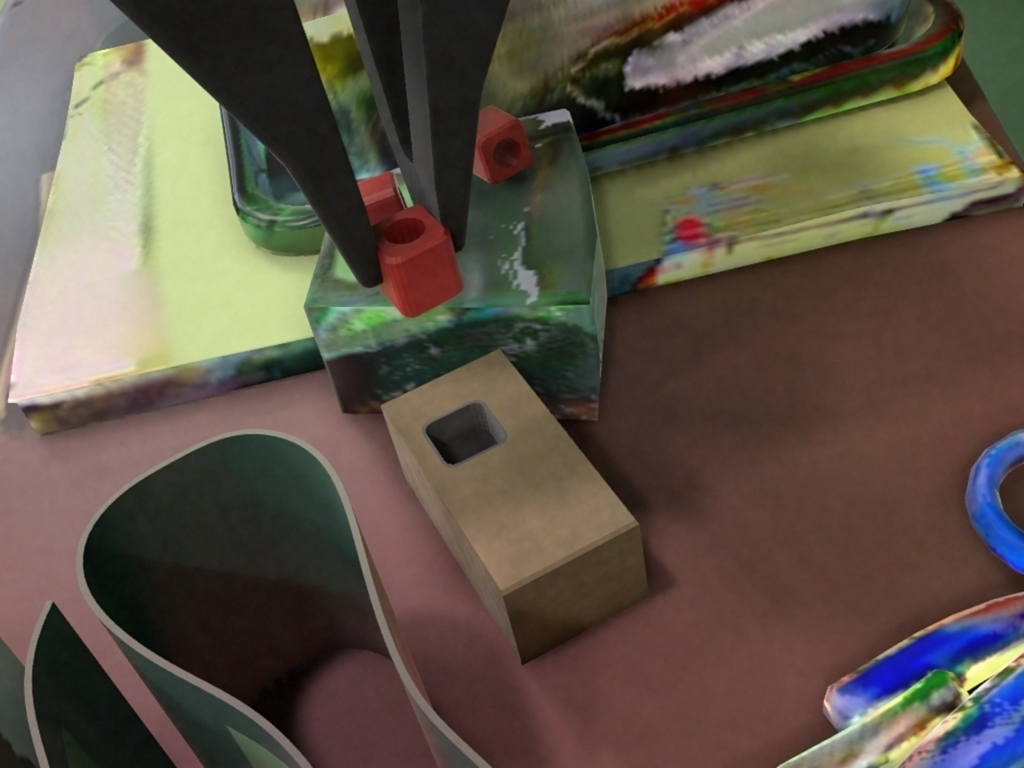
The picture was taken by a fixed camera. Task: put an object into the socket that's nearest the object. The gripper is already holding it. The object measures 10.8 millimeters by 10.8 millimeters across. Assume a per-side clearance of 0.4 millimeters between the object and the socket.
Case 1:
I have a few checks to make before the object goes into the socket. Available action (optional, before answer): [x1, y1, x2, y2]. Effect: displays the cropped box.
[210, 160, 600, 550]
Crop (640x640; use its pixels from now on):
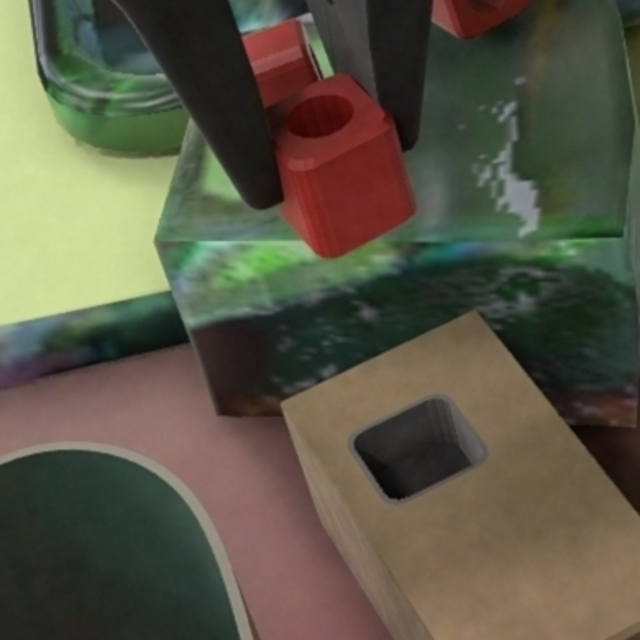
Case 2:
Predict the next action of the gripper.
Turn the object 3° clockwise, as seen from its upper end. Then slide it straight in.
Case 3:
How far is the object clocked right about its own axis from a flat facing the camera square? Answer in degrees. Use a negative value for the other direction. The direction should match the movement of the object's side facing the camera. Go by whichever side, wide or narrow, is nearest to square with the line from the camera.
17
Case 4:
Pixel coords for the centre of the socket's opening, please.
(417, 447)
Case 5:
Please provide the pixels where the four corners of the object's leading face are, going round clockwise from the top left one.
(275, 212), (372, 162), (425, 217), (325, 269)
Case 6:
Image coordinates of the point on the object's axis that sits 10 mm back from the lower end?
(325, 133)
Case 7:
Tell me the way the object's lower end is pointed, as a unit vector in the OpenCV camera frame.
[0.17, 0.69, 0.70]
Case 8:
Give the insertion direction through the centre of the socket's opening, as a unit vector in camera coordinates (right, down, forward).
[0.16, 0.69, 0.70]
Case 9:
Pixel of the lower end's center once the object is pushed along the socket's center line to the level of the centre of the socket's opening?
(415, 449)
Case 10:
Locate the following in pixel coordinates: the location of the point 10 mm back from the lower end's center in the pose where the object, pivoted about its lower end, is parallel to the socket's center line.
(326, 133)
